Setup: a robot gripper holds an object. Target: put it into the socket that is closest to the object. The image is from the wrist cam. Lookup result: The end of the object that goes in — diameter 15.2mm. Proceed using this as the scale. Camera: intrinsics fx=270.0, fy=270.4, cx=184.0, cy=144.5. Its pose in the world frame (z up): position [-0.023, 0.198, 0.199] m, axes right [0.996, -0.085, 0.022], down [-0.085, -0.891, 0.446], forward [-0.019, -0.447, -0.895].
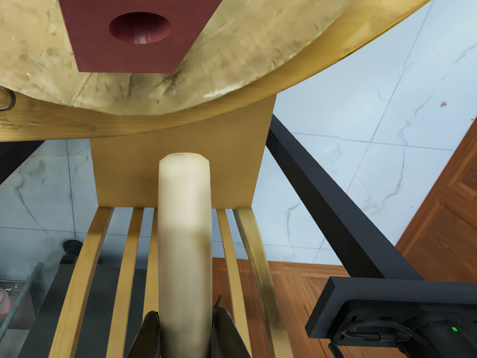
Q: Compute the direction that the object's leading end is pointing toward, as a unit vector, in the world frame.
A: [0.08, 0.95, -0.29]
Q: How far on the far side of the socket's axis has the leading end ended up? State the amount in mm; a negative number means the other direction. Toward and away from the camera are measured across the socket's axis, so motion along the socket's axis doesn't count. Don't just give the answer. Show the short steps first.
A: Leading end at [184, 154], socket at [140, 29]
Gap along the axis ≈ 34.6 mm
Pushed straight in, it lands at [173, 31]
Its miss has a component of 3.1 px to the far side
Scale that way ≈ 1.83 px/mm
Offset = 3.1 / 1.83 = 1.7 mm
=> 1.7
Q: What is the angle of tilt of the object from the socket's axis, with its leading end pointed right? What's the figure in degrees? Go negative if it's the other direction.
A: 3
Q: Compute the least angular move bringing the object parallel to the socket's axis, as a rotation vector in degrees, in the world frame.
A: [-14, 2, 4]
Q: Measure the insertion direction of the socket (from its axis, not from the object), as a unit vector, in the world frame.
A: [0.00, 0.86, -0.51]
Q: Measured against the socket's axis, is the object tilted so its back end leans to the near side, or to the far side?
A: far side
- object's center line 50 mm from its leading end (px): [185, 317]
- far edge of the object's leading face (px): [182, 150]
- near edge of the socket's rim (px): [137, 11]
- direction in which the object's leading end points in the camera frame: [-0.01, -0.99, -0.17]
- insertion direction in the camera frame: [-0.08, -0.99, 0.08]
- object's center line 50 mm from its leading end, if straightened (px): [200, 349]
